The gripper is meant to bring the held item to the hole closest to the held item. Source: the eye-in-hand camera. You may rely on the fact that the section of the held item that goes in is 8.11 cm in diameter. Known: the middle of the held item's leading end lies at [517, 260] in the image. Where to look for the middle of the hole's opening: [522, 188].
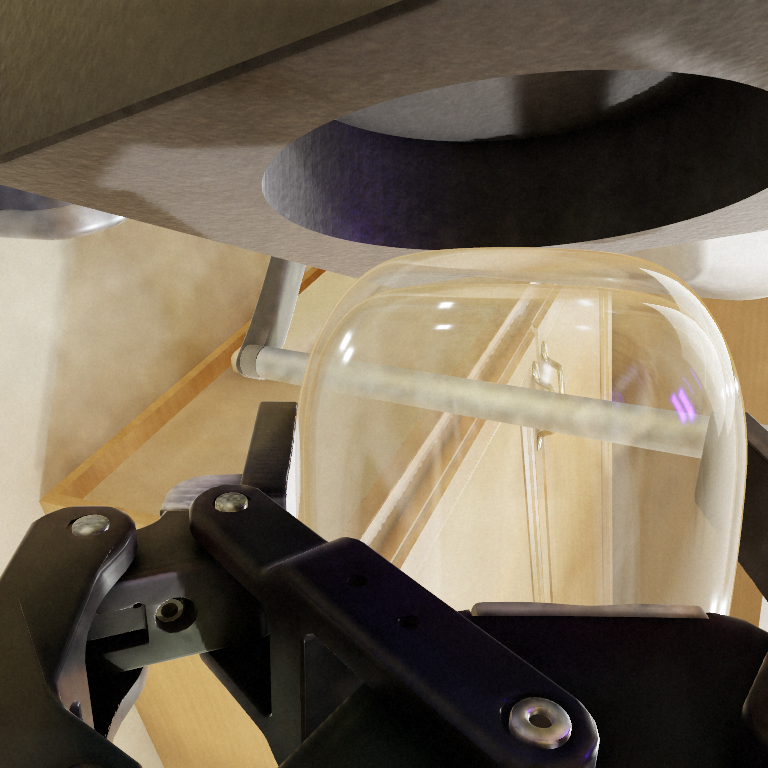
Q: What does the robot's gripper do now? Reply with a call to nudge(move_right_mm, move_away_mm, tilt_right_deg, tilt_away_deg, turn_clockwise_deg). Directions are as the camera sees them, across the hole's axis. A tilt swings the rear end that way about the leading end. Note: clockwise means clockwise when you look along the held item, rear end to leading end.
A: nudge(1.5, -23.1, 5, -6, 0)

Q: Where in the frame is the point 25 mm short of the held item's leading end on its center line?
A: [513, 390]

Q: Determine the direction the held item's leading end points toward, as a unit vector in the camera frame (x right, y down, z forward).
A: [0.03, -1.00, -0.05]

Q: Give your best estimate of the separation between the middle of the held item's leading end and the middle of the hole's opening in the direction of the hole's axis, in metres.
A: 0.0068

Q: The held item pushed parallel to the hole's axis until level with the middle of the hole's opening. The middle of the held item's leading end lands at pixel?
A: [515, 225]

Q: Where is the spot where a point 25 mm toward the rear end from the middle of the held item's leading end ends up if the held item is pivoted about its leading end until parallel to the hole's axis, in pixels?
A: [523, 390]

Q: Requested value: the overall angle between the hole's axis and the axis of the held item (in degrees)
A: 8
